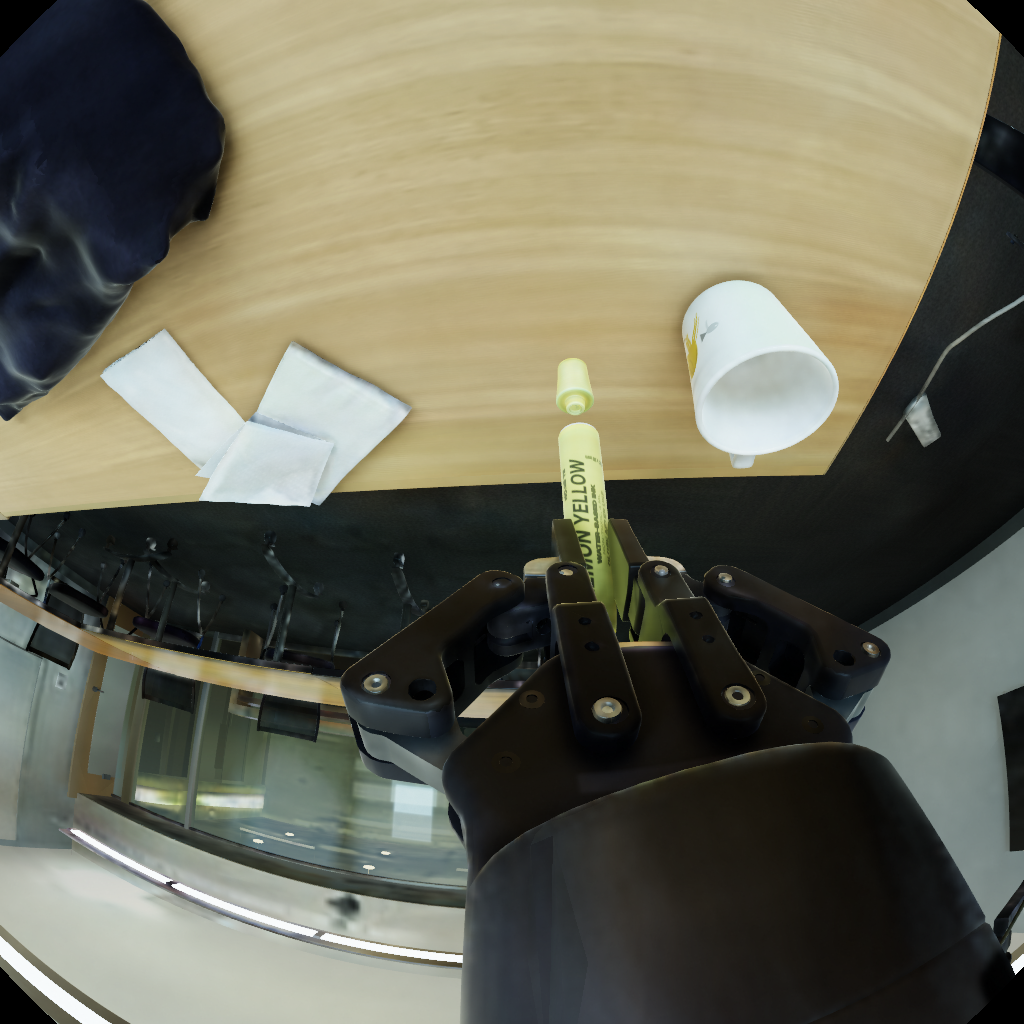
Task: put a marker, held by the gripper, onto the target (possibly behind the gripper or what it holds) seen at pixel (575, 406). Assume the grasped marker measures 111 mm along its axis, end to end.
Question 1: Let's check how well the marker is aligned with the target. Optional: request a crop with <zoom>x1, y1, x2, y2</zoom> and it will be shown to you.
<zoom>500, 370, 630, 500</zoom>
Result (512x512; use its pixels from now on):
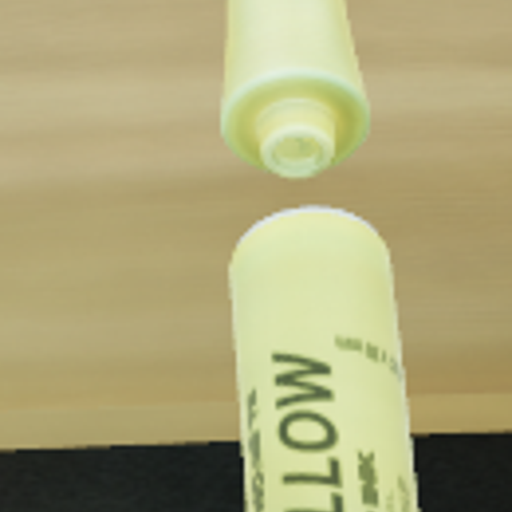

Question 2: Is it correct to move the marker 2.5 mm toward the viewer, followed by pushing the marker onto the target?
Not yet. That move goes the wrong way. Move the marker 2.5 mm away from the viewer. Then slide it straight on.
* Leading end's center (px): (308, 258)
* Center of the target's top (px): (297, 144)
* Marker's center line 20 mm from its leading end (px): (322, 395)
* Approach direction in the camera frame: [0.03, -0.85, 0.52]
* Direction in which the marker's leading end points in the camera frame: [0.01, -0.84, 0.55]
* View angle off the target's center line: 46°
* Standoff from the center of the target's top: 20.6 mm
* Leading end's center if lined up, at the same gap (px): (306, 272)
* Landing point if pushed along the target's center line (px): (299, 130)
